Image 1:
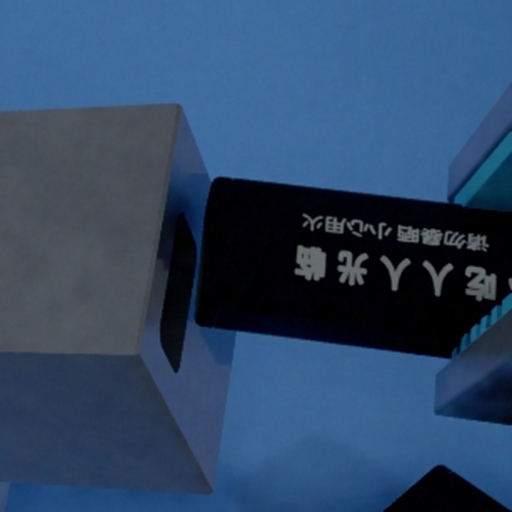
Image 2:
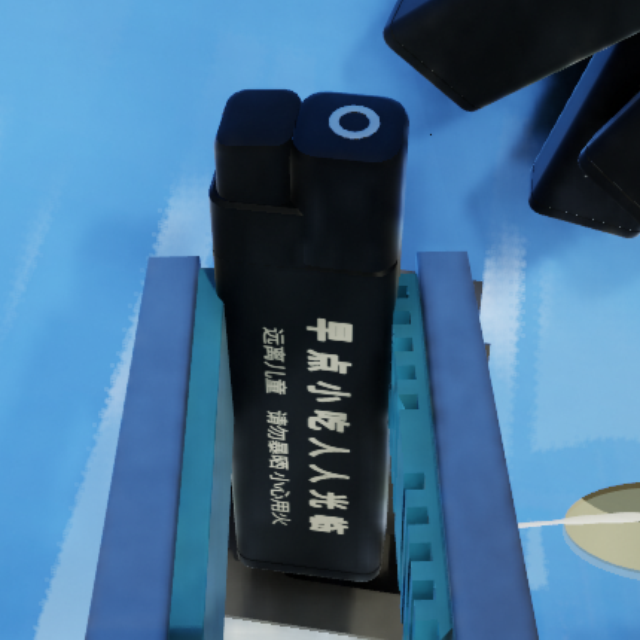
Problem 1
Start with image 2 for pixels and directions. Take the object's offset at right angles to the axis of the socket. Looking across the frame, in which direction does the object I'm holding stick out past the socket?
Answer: To the left.

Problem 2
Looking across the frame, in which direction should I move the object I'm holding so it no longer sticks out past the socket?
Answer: To the right.

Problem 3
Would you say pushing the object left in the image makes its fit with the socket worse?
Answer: Yes

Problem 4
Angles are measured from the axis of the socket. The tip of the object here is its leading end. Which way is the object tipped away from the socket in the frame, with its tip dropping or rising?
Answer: dropping

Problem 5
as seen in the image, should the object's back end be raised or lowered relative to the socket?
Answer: it should be lowered.

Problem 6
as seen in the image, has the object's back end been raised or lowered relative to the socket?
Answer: it's been raised.

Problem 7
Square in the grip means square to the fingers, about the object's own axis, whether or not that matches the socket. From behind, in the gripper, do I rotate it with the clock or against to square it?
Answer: against

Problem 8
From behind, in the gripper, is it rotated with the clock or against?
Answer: with
